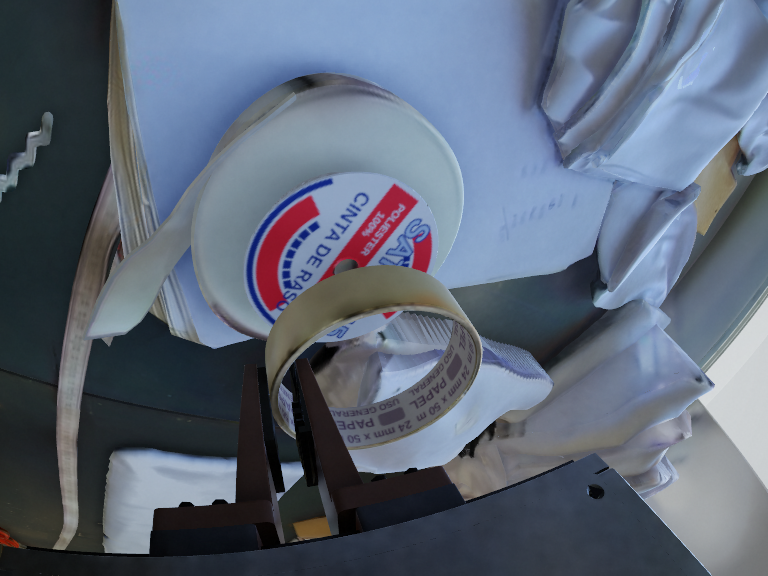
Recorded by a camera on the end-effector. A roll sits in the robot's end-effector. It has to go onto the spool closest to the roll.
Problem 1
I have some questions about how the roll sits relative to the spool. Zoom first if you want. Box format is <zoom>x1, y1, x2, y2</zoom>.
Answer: <zoom>170, 60, 610, 500</zoom>
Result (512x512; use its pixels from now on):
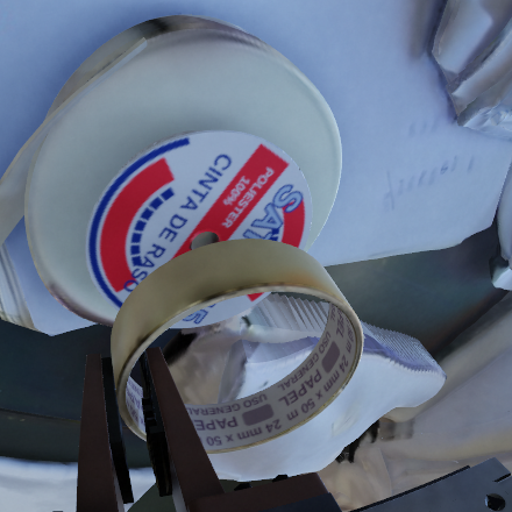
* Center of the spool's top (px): (206, 244)
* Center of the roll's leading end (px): (228, 337)
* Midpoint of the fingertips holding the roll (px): (127, 386)
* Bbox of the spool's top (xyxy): [83, 130, 313, 330]
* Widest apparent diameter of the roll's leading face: 232 px
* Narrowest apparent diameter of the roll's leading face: 161 px
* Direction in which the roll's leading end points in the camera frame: [-0.29, -0.58, 0.76]
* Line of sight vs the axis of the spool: 40.4°
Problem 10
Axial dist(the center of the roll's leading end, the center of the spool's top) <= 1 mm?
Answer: No
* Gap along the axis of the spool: 21 mm
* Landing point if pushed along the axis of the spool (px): (210, 297)
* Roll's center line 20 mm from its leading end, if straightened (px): (249, 382)
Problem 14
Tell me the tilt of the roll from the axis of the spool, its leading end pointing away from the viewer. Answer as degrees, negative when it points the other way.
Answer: 4.5
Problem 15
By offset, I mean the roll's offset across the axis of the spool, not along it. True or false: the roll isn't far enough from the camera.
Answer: False
